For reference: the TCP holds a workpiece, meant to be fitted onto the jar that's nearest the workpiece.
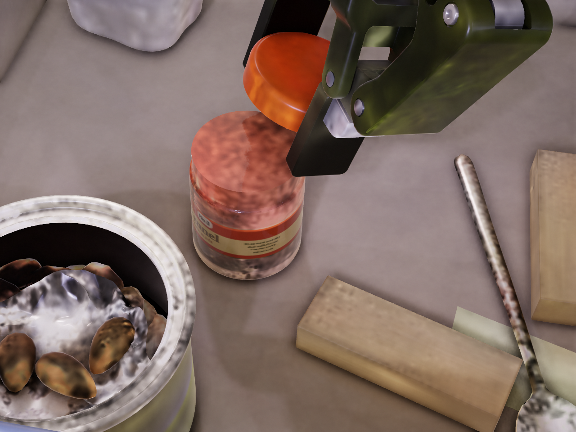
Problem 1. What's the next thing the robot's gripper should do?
Tilt the workpiece's upper end 15 deg left and 5 deg to the near side, pivoting on its leading end. Move the workpiece 19 mm left and 7 mm to the near side. Then slide it straight on.
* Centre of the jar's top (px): (247, 149)
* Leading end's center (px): (303, 93)
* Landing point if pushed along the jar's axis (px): (300, 138)
